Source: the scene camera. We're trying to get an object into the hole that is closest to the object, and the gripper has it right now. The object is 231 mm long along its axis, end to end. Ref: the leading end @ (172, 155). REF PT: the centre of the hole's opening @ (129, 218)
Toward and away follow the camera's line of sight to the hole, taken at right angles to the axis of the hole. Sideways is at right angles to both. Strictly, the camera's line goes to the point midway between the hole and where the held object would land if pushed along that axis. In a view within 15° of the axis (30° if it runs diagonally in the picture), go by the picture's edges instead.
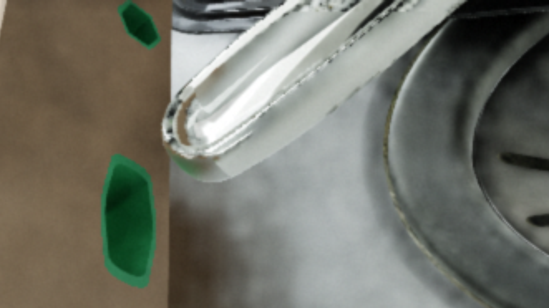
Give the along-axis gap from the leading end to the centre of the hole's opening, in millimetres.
13.0
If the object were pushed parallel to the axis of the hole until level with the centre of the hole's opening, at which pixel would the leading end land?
(118, 194)
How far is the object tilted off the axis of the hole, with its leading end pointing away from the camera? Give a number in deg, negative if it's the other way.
-17
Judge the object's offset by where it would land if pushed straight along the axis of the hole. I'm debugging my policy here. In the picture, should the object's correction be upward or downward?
Downward
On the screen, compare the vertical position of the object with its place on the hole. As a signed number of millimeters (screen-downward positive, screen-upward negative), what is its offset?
-4.4 mm
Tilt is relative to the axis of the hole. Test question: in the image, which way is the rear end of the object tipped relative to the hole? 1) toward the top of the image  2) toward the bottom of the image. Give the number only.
1
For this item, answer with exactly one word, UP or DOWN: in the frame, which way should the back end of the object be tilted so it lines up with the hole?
DOWN
